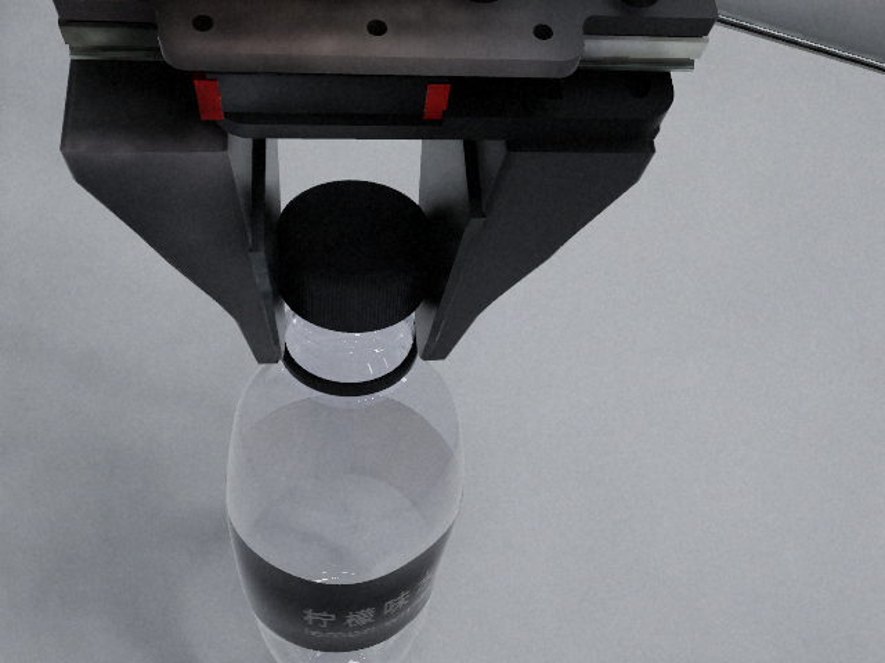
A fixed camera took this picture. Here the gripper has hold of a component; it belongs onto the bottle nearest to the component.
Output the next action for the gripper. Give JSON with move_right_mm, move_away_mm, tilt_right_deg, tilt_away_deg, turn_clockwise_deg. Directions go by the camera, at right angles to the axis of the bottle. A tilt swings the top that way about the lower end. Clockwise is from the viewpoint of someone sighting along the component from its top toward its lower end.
{"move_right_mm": -0.4, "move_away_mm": 1.8, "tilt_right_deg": 0, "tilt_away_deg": 0, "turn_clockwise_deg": 0}
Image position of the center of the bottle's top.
[350, 291]
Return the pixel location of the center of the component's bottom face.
[353, 278]
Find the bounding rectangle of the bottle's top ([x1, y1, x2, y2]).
[289, 250, 410, 335]
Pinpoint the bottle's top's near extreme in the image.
[349, 335]
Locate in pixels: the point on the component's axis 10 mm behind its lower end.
[354, 241]
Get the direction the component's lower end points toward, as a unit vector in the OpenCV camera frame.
[-0.09, 0.67, 0.73]
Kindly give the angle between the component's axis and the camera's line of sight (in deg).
46
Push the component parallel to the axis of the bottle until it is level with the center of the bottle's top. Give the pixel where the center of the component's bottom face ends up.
[352, 297]
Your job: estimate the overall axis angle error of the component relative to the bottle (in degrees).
0
